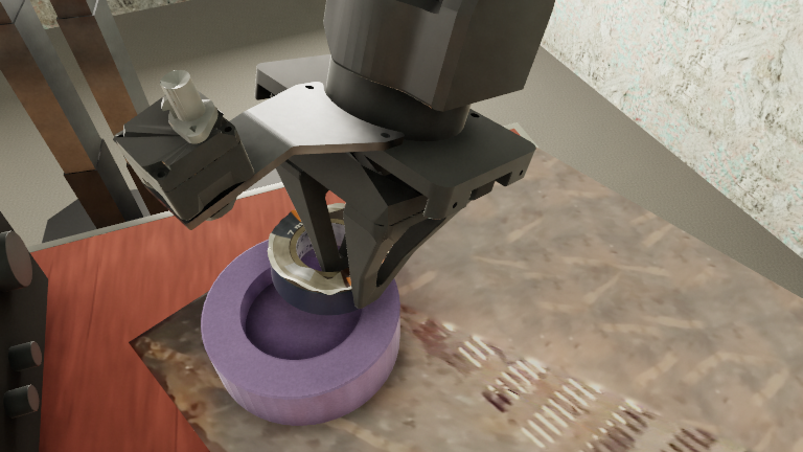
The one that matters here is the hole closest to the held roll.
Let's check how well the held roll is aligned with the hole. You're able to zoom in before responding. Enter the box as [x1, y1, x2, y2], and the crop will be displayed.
[170, 162, 460, 452]
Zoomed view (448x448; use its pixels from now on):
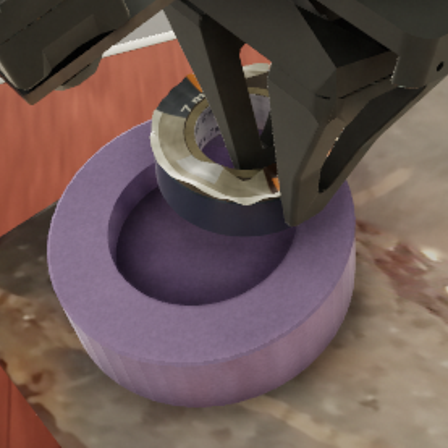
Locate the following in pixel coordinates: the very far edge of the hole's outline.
[191, 148]
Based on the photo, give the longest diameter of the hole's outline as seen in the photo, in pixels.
192
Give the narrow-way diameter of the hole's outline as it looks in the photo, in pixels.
155
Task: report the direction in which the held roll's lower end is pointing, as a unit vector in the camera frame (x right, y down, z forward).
[-0.09, 0.70, 0.70]
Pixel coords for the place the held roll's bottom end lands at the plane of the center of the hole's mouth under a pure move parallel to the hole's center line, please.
[248, 175]
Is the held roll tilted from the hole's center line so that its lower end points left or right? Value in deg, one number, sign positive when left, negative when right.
6
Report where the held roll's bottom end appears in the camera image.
[247, 164]
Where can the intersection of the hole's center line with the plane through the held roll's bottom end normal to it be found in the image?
[200, 210]
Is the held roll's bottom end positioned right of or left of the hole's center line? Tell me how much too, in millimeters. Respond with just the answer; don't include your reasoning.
17.9 mm right
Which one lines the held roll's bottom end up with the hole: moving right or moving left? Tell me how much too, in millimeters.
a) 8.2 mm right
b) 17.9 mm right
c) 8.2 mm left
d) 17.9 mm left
d
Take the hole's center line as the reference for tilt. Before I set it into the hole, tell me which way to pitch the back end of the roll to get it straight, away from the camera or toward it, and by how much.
Toward the camera by 2°
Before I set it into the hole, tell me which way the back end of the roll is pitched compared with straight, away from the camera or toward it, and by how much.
Away from the camera by 2°
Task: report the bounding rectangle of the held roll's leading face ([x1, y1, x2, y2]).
[156, 101, 334, 237]
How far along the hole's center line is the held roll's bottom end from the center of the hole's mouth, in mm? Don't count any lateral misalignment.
5.9 mm
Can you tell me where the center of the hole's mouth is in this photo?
[203, 220]
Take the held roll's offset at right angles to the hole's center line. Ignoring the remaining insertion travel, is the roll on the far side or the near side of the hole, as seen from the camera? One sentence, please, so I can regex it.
It is on the far side.
